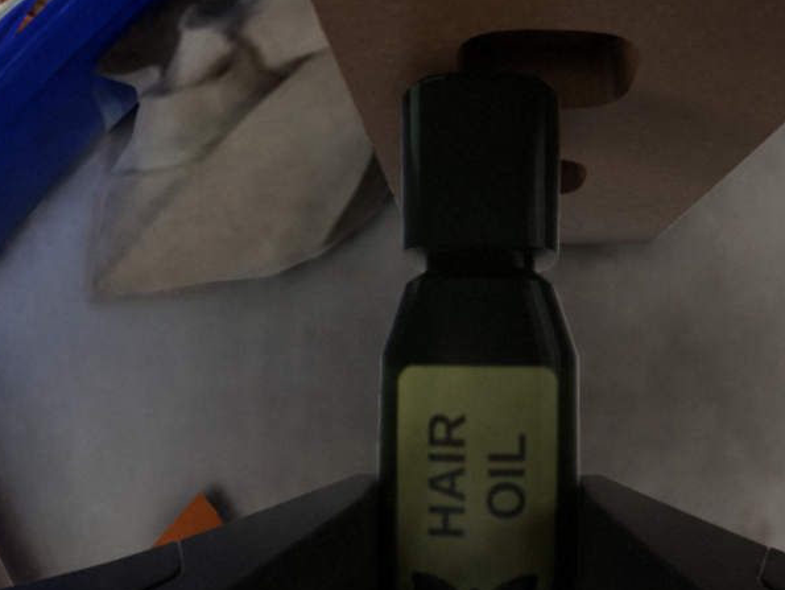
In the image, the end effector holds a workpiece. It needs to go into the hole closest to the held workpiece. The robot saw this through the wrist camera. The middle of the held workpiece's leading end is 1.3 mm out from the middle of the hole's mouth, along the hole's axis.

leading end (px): [481, 99]
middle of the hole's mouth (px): [546, 73]
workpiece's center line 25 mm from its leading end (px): [480, 262]
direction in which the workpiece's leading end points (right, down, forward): [0.01, -0.99, 0.12]
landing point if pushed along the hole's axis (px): [481, 92]
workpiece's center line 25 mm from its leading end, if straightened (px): [482, 262]
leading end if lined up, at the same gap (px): [546, 81]

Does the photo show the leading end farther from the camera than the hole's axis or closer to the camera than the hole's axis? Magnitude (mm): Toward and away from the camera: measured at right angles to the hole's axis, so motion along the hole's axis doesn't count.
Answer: 5.3 mm farther

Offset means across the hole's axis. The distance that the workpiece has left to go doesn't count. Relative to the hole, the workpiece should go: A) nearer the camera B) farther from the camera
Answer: A

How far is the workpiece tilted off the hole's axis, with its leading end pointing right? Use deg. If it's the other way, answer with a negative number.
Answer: 0

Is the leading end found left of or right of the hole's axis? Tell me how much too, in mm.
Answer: 9.5 mm left

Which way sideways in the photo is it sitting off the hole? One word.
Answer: left
